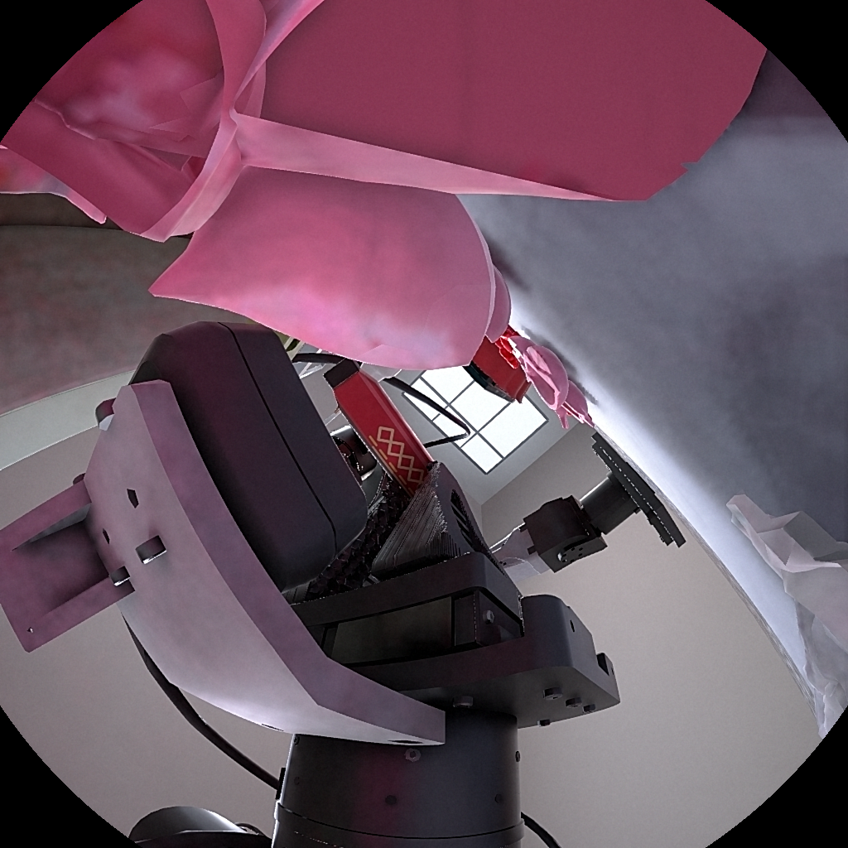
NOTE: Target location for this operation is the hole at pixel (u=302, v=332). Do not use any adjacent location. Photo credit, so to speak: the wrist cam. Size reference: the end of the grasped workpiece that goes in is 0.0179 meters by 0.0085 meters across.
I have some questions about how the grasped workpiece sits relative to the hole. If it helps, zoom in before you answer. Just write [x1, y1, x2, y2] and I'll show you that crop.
[210, 320, 500, 610]
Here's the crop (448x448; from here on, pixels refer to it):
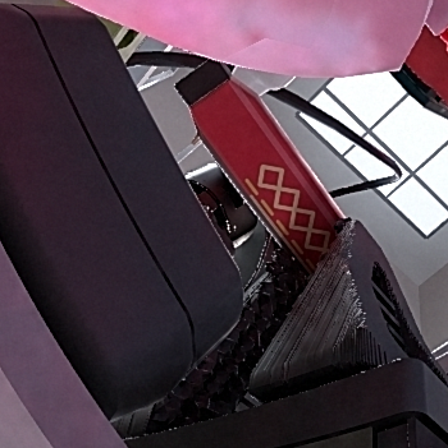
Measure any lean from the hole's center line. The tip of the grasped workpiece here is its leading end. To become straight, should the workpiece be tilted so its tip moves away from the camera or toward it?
It should be tilted so its tip moves away from the camera.
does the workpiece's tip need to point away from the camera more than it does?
yes
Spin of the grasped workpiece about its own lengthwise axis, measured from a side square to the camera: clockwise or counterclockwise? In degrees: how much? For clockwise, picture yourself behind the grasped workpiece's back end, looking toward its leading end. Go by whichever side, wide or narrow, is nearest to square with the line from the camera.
Counterclockwise, 12°
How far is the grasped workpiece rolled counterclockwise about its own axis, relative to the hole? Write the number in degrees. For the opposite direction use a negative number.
-10
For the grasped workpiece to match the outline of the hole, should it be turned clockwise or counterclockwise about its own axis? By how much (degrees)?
Counterclockwise, 10°
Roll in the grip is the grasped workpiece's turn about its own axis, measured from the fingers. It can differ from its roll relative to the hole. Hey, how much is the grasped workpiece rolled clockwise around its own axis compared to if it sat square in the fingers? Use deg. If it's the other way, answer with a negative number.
15
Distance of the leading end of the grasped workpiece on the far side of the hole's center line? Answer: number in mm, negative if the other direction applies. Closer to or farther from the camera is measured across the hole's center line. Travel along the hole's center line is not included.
12.3
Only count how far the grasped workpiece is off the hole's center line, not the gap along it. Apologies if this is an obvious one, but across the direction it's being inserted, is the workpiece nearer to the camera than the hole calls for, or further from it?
further
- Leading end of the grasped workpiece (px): (195, 68)
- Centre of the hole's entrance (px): (142, 19)
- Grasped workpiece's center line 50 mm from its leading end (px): (304, 218)
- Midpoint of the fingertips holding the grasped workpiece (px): (334, 248)
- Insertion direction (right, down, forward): [-0.72, -0.67, -0.17]
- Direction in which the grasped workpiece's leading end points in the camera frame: [-0.55, -0.79, -0.27]
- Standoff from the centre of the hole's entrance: 16.0 mm
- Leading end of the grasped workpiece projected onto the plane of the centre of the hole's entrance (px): (151, 28)
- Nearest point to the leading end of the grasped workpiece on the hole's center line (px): (190, 64)
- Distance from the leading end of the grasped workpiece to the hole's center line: 12.3 mm
